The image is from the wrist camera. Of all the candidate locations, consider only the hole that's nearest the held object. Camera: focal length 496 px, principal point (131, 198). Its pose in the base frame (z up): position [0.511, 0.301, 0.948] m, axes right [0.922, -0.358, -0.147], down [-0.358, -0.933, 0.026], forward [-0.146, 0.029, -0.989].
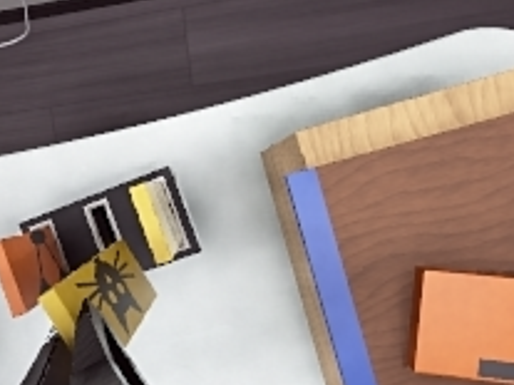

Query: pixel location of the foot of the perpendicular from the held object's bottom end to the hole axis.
(99, 241)

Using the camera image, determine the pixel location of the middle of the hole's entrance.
(107, 237)

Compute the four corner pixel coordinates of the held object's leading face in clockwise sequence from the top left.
(111, 244), (122, 237), (158, 295), (146, 301)

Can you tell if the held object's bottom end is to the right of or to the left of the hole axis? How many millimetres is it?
18.4 mm right

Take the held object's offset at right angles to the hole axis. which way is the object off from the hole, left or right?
right

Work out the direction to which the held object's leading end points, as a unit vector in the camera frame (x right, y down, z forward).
[0.23, -0.10, 0.97]

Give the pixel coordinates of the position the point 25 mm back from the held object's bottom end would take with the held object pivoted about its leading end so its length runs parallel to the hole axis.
(126, 279)

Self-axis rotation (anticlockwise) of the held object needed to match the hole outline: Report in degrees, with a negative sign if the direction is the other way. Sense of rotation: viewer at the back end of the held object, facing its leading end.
-11.2

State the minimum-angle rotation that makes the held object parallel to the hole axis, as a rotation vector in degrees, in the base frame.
[-2, 6, 0]

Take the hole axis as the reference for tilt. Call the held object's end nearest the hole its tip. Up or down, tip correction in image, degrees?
Down 4.4°

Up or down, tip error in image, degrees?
Up 4.4°

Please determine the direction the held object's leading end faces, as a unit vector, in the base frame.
[0.11, 0.04, -0.99]

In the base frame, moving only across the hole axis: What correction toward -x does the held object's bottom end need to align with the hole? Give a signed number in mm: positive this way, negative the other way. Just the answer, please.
12.1

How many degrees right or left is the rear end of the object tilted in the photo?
4.8° left.

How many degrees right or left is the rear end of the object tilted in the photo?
4.8° left.

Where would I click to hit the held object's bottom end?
(134, 269)

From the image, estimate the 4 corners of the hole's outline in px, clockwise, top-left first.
(86, 208), (103, 202), (128, 266), (111, 272)

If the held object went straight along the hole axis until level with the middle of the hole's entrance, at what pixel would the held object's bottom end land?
(140, 263)

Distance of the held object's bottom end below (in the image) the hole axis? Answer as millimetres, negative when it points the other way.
14.0

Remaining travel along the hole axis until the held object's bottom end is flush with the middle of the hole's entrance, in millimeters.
Hard to tell from nearly end-on: roughly 3 to 32 mm. A side view would settle it.
